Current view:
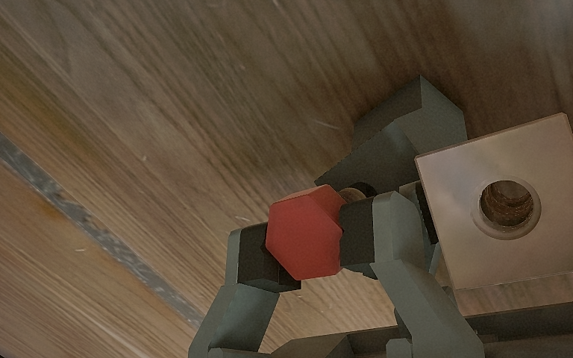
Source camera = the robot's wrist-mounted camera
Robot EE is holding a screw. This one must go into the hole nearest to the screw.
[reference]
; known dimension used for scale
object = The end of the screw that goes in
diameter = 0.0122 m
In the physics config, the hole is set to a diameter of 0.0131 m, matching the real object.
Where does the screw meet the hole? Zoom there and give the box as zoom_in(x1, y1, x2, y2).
zoom_in(280, 110, 450, 280)
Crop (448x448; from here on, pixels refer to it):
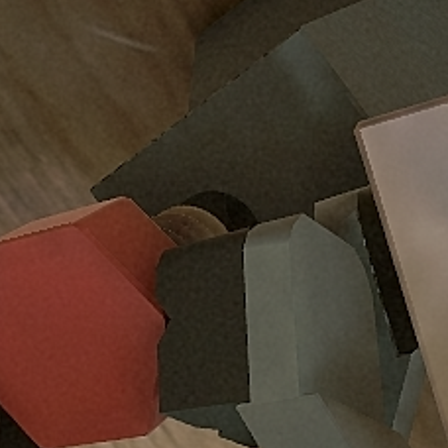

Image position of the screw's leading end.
(192, 251)

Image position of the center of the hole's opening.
(216, 238)

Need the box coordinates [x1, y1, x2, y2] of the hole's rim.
[170, 191, 263, 285]

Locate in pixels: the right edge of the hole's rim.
(263, 246)

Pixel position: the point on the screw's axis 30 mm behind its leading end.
(74, 330)

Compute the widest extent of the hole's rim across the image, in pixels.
98 px

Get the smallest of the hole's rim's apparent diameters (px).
87 px

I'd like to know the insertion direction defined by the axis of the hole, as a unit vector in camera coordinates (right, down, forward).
[0.50, -0.23, 0.84]

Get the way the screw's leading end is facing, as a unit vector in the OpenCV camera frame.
[0.52, -0.23, 0.82]

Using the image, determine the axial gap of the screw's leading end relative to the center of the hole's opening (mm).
14.8 mm

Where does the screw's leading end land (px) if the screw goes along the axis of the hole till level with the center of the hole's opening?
(235, 220)

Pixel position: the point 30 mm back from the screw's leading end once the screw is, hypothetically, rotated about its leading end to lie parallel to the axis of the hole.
(81, 332)

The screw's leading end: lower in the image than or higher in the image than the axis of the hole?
Higher

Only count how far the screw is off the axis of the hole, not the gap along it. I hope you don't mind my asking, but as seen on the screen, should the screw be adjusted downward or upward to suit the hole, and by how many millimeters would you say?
Downward, 2.9 mm

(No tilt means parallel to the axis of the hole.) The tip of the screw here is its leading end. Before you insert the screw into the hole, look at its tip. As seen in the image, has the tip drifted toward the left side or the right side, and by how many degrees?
The right side, 2 degrees
